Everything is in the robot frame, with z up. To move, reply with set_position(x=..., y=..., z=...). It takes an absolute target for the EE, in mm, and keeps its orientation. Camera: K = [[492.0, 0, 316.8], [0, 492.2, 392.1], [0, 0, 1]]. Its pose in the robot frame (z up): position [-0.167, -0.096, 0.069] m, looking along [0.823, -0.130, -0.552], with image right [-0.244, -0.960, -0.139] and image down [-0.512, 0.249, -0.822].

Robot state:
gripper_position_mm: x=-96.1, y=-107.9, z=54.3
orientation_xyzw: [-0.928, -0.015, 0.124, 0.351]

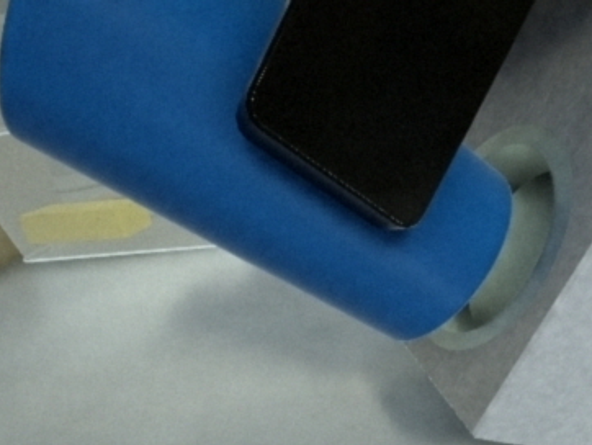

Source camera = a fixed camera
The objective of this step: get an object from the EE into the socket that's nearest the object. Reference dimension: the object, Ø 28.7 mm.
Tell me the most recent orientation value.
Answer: [-0.928, -0.015, 0.124, 0.351]
